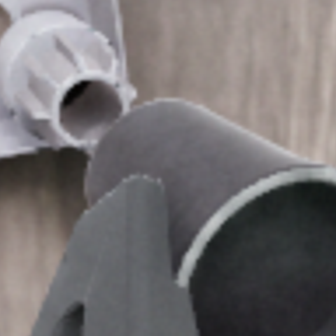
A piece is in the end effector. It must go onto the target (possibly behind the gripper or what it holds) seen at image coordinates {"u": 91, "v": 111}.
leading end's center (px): (159, 173)
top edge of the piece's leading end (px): (158, 96)
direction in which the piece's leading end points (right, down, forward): [-0.41, -0.31, 0.86]
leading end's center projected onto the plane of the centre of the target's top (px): (103, 120)
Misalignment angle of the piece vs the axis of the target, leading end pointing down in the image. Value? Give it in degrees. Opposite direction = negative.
-1.5
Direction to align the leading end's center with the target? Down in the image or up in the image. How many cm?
up, 0.19 cm
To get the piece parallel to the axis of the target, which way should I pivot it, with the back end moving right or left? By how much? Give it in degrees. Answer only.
left, 2.7°
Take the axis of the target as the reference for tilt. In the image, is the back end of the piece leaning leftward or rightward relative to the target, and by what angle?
Rightward, 2.7°
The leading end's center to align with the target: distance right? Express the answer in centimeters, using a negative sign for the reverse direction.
-0.20
